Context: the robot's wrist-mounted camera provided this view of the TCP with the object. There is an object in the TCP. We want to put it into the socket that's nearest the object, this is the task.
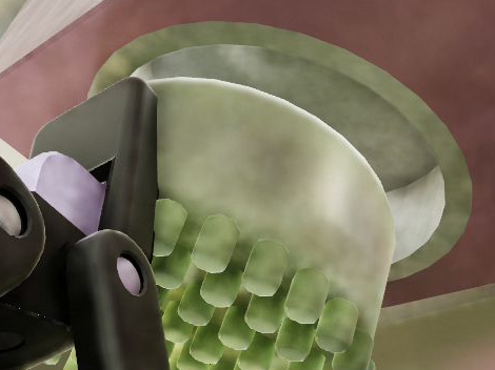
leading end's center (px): [234, 191]
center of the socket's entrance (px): [272, 174]
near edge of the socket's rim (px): [317, 61]
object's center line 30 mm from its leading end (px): [180, 329]
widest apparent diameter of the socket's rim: 346 px
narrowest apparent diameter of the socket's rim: 209 px
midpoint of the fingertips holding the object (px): [207, 216]
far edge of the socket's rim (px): [239, 257]
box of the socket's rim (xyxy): [110, 45, 444, 274]
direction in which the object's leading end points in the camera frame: [0.26, -0.74, 0.61]
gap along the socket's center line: 4.0 mm
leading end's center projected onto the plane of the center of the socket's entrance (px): [241, 174]
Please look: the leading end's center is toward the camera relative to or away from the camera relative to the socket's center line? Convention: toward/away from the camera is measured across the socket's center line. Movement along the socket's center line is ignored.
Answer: away
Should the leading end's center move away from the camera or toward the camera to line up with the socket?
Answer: toward
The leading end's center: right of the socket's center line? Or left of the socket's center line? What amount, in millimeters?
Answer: left, 5.4 mm
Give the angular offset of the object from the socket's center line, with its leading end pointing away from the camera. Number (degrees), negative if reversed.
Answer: +2
